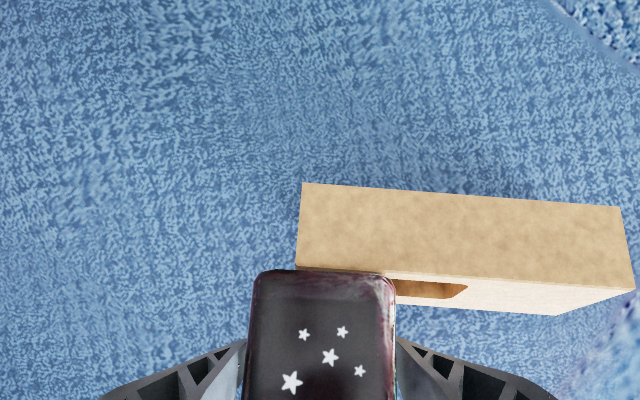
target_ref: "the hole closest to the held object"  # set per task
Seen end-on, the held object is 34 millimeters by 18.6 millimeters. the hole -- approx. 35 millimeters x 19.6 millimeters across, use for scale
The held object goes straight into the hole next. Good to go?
Not yet. Roll the held object 2° clockwise, as seen from its tail end. Move the held object 19 mm right and 11 mm to the far side. Then slide it straight in.
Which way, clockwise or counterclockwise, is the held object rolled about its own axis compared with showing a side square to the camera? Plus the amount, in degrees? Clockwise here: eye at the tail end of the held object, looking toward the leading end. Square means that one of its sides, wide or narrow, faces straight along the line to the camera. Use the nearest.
0°
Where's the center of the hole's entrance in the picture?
(395, 287)
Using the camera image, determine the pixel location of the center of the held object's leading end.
(324, 279)
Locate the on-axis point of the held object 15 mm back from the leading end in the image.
(321, 341)
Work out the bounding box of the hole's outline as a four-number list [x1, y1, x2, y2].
[329, 274, 472, 299]
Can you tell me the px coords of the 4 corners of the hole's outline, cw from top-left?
(333, 274), (472, 284), (449, 299), (329, 290)
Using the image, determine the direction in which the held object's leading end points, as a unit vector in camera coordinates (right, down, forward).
[0.05, -0.92, 0.38]
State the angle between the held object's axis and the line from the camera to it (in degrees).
77
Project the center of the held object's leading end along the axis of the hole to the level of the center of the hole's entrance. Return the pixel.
(324, 274)
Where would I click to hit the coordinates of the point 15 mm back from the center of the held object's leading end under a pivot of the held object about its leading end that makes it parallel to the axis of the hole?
(320, 341)
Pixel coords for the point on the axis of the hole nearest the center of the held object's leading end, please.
(395, 292)
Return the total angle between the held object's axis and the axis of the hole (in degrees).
1
